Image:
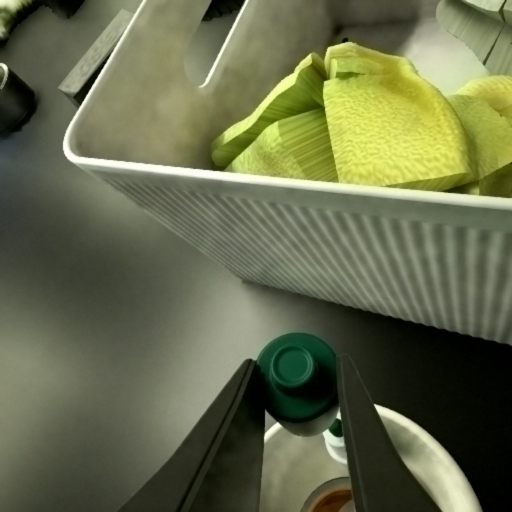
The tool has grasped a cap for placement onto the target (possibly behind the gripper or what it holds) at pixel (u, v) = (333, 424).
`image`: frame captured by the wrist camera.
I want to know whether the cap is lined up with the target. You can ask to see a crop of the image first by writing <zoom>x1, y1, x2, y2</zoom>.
<zoom>240, 310, 390, 460</zoom>
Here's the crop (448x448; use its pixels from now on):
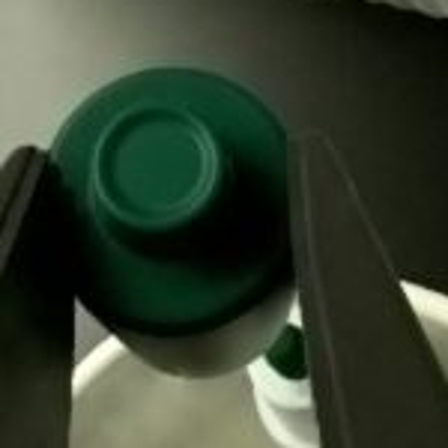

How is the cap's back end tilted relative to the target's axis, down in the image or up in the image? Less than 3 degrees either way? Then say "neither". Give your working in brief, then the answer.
Leading end at (197, 276)
20 mm back along its center line: (169, 202)
If it were straight, that would be at (120, 231)
The difference has a component of 26.1 px up in the image
At about 13.66 px/mm, that's 26.1 / 13.66 = 1.9 mm
Its back end leans asin(1.9 / 20) = 5° that way, so its leading end points down in the image
=> Up

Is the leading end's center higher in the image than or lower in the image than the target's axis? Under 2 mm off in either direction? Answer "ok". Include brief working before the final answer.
Leading end at (197, 276), target at (278, 342)
Gap along the axis ≈ 31.5 mm
Pushed straight on, it lands at (283, 326)
Its miss has a component of 15.4 px up in the image
Scale that way ≈ 9.98 px/mm
Offset = 15.4 / 9.98 = 1.5 mm
=> ok

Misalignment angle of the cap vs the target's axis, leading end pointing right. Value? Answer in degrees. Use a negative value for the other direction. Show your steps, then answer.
Leading end at (197, 276)
20 mm back along its center line: (169, 202)
If it were straight, that would be at (120, 231)
The difference has a component of 48.7 px right
At about 12.78 px/mm, that's 48.7 / 12.78 = 3.8 mm
Its back end leans asin(3.8 / 20) = 11° that way, so its leading end points left
=> -11

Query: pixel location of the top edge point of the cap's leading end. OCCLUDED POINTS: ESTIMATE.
(193, 180)

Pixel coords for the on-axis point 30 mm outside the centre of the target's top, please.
(196, 298)
